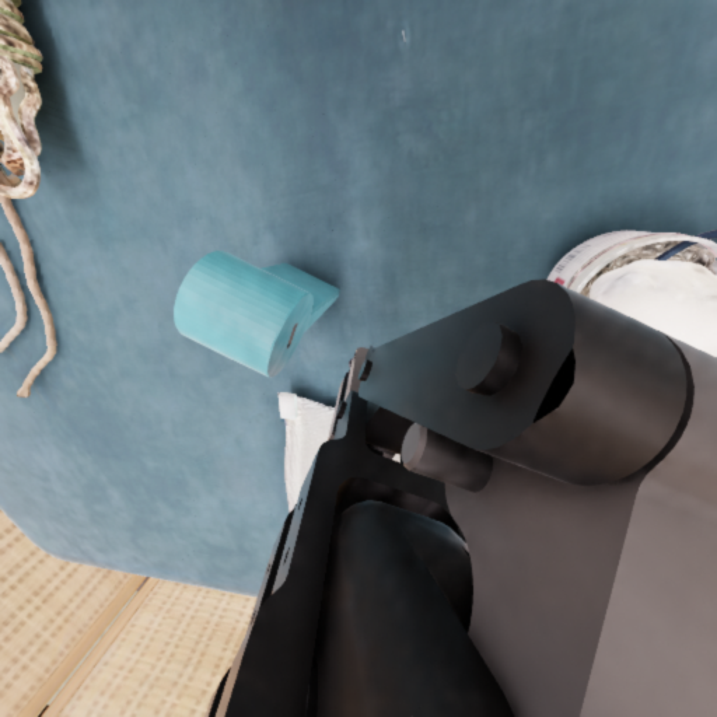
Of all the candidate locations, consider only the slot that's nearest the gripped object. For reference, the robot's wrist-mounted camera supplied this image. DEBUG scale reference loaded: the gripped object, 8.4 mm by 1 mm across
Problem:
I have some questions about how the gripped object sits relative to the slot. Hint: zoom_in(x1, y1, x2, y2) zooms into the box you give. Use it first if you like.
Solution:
zoom_in(230, 280, 380, 430)
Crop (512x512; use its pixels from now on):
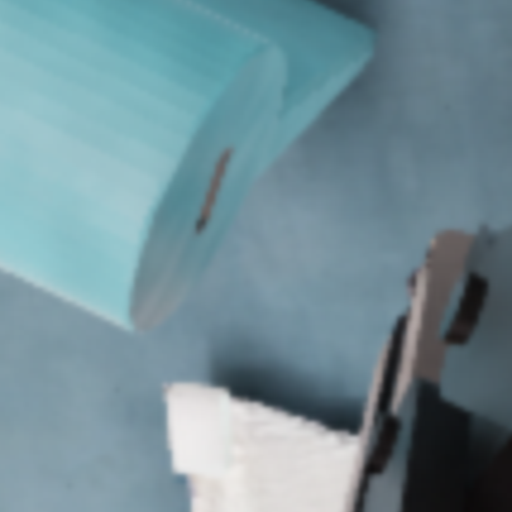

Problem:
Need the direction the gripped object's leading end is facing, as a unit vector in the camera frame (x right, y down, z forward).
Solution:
[-0.90, -0.43, 0.02]

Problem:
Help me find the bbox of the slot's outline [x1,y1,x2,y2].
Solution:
[194, 146, 232, 235]

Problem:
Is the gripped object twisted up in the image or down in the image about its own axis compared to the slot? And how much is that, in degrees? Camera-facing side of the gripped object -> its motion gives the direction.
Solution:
Hard to tell from this view: somewhere between 1° down and 35° down. I'd look again from closer, or from another side.

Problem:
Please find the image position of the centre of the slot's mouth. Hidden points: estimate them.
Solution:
x=213, y=191

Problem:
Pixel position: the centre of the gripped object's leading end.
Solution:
x=409, y=277

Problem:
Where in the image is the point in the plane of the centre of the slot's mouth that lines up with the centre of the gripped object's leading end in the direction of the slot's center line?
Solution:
x=228, y=189

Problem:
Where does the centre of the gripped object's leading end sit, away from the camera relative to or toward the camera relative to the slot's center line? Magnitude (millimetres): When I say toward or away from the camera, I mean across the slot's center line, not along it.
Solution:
Hard to tell from this view: probably between 2.0 mm toward and 8.0 mm away. A closer look or another angle would help.
